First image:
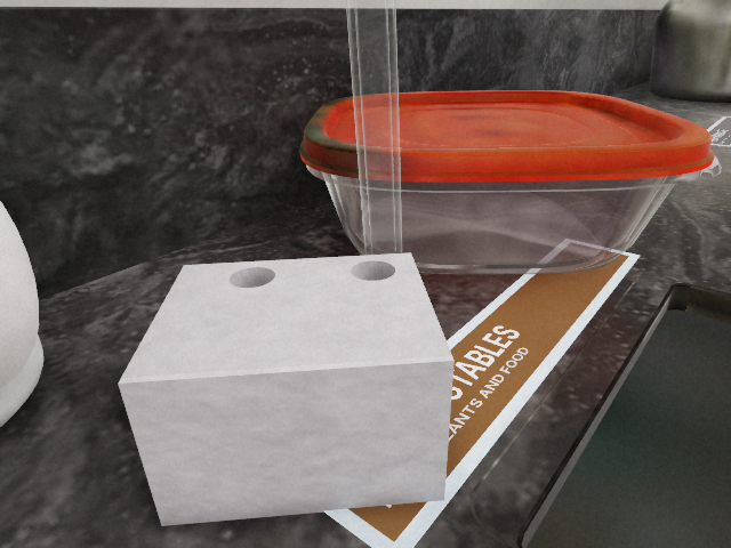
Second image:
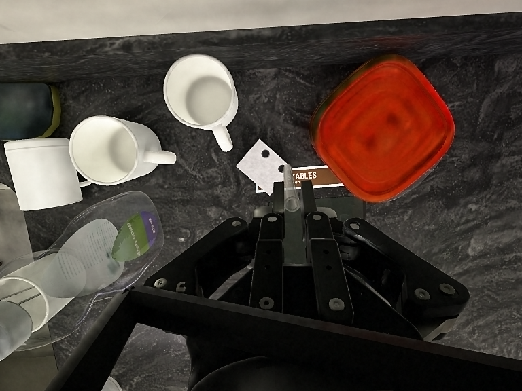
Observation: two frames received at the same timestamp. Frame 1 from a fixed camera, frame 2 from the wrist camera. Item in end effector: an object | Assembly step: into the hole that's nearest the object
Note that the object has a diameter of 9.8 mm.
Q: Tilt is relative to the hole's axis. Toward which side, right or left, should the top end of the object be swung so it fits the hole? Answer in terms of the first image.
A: right
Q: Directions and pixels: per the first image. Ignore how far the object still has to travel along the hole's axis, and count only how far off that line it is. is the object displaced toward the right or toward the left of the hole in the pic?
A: toward the right
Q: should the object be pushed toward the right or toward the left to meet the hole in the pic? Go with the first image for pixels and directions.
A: toward the left
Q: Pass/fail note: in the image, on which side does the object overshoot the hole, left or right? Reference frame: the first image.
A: Right
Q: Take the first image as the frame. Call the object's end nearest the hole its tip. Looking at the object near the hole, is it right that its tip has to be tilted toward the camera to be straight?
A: Yes
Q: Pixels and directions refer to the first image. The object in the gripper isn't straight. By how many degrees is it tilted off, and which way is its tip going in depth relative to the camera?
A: 5.3°, tip away from the camera
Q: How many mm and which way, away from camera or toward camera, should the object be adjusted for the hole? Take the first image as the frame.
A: 6 mm toward the camera.
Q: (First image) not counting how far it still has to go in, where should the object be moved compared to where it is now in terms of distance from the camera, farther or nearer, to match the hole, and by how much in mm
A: nearer, 6 mm
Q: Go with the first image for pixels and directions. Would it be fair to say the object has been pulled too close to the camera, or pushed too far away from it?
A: pushed
